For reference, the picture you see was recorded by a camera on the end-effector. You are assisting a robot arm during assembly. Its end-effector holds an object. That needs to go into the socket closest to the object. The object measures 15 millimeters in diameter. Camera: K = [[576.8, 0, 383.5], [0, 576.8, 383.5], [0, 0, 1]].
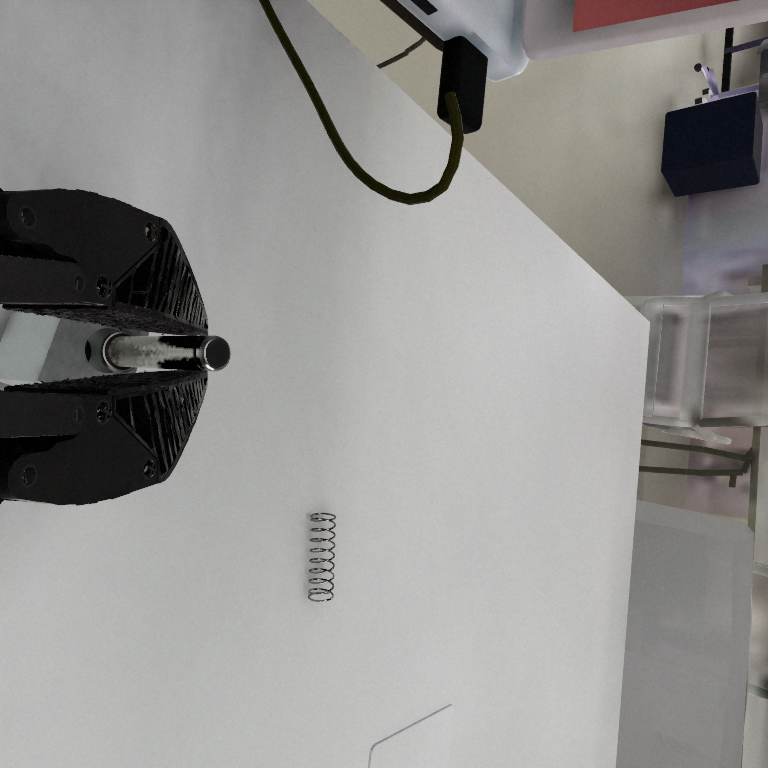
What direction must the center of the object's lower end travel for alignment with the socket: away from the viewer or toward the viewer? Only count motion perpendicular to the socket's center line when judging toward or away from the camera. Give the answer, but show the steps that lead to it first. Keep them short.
Leading end at (119, 351), socket at (107, 350)
Gap along the axis ≈ 0.9 mm
Pushed straight in, it lands at (118, 351)
Its miss has a component of 10.3 px away from the viewer
Scale that way ≈ 2.79 px/mm
Offset = 10.3 / 2.79 = 3.7 mm
So: toward
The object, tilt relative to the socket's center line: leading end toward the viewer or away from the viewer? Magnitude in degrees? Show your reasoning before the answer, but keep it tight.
Leading end at (119, 351)
50 mm back along its center line: (202, 353)
If it were straight, that would be at (201, 351)
The difference has a component of 1.4 px away from the viewer
At about 2.87 px/mm, that's 1.4 / 2.87 = 0.5 mm
Its back end leans asin(0.5 / 50) = 1° that way, so its leading end points toward the viewer
So: toward, 1°
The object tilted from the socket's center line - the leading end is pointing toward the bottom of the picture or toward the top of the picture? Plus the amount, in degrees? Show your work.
Leading end at (119, 351)
50 mm back along its center line: (202, 353)
If it were straight, that would be at (201, 351)
The difference has a component of 2.2 px toward the bottom of the picture
At about 3.3 px/mm, that's 2.2 / 3.3 = 0.7 mm
Its back end leans asin(0.7 / 50) = 1° that way, so its leading end points toward the top of the picture
So: up, 1°
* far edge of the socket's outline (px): (129, 350)
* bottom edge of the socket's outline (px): (108, 373)
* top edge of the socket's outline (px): (107, 328)
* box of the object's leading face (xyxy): [98, 330, 139, 372]
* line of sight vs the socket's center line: 26°
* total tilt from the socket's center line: 1°
